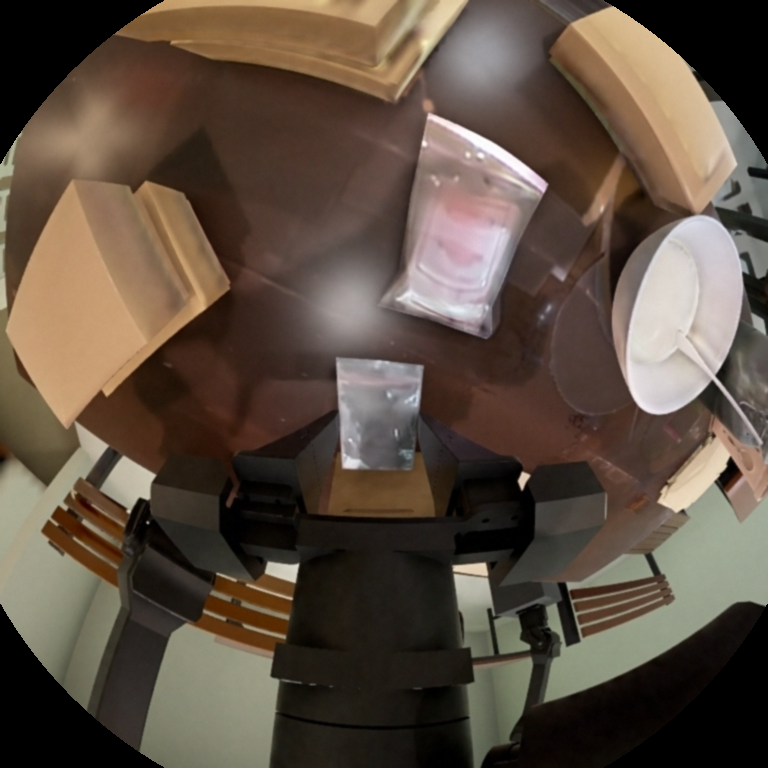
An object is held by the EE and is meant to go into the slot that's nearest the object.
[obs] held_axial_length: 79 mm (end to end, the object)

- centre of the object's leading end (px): [377, 469]
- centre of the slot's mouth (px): [378, 511]
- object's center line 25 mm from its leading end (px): [377, 439]
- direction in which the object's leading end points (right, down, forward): [-0.01, 0.92, 0.40]
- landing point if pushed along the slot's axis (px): [378, 493]
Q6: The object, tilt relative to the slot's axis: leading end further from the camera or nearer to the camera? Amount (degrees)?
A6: 8 degrees nearer
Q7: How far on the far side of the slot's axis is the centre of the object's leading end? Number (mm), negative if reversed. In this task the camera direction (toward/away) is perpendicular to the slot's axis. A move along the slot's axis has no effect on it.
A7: 16.3
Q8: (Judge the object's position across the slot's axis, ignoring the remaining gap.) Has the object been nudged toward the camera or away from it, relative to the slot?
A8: Away from it
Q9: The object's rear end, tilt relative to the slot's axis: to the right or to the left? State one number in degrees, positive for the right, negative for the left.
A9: 1
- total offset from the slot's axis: 16.3 mm
